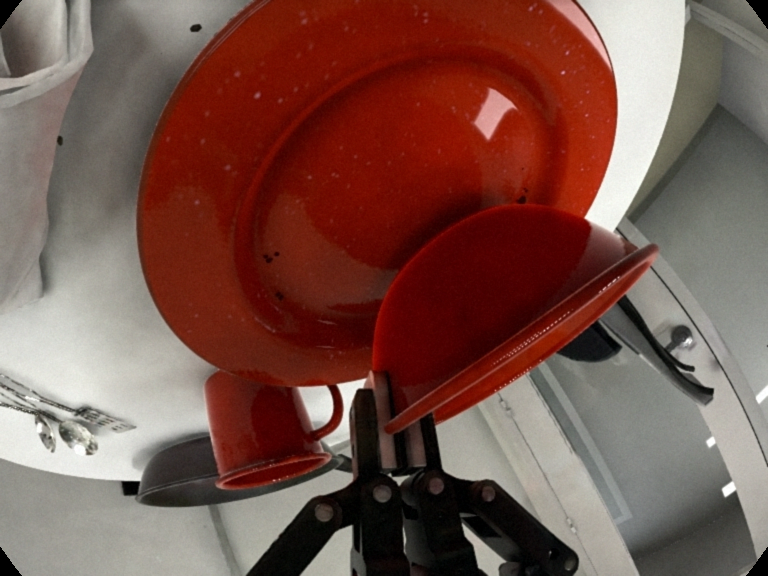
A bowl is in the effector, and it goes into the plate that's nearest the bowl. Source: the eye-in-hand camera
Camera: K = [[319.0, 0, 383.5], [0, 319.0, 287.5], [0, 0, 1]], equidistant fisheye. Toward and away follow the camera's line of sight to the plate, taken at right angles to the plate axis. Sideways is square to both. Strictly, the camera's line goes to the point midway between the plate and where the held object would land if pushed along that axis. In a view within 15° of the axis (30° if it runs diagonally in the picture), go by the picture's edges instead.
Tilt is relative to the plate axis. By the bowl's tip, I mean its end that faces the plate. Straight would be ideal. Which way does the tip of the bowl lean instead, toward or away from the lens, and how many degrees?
Toward the lens, 4°
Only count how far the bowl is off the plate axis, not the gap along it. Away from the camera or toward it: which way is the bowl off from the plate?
away
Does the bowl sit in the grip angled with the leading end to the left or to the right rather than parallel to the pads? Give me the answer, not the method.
Left
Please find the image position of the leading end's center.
(462, 271)
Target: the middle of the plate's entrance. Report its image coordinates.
(453, 239)
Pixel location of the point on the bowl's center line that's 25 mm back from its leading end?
(488, 307)
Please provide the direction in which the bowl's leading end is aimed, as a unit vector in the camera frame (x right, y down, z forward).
[-0.43, -0.76, 0.48]
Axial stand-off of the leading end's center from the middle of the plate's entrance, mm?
3.8 mm
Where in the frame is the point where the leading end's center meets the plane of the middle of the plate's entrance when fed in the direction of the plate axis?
(459, 266)
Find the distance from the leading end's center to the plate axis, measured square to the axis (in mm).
26.2 mm
